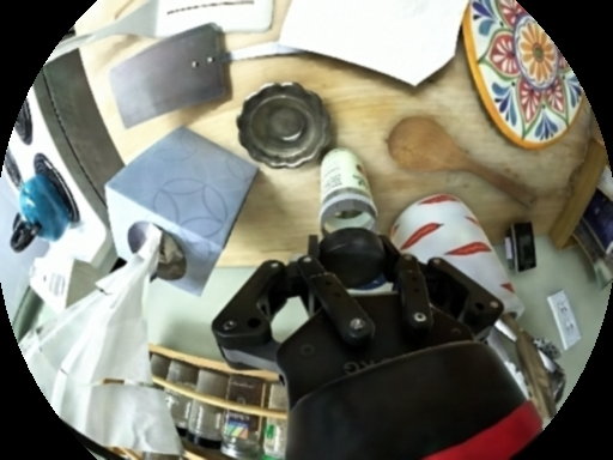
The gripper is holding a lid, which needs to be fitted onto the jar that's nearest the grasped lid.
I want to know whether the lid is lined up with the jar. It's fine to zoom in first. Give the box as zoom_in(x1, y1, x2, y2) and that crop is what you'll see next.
zoom_in(270, 190, 390, 310)
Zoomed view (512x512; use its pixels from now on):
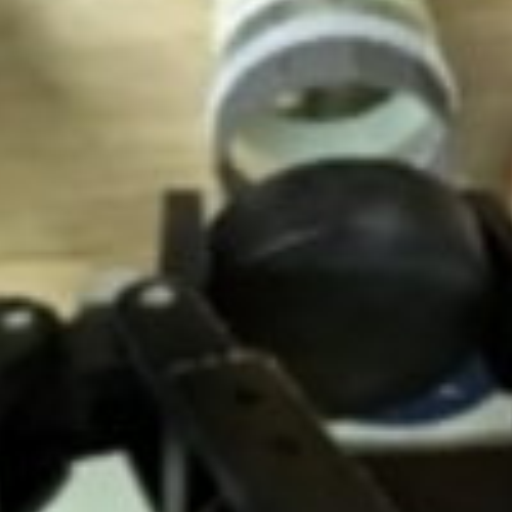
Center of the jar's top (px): [339, 173]
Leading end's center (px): [336, 270]
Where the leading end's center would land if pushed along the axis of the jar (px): [330, 208]
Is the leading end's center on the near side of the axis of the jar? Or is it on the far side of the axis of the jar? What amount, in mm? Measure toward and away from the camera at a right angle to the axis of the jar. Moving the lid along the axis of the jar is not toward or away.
Far side, 8.8 mm
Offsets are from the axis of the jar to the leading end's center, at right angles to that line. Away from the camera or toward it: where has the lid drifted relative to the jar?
Away from it
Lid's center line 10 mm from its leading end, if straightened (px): [340, 316]
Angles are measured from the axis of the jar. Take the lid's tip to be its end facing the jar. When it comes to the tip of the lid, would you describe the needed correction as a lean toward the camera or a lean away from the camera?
Toward
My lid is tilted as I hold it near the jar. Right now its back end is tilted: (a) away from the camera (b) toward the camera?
b
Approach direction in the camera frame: [0.06, -0.70, 0.71]
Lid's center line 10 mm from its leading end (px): [343, 312]
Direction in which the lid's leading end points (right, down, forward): [0.01, -0.64, 0.77]
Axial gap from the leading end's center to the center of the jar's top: 14.8 mm
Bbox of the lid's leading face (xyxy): [191, 155, 476, 361]
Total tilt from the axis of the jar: 6°
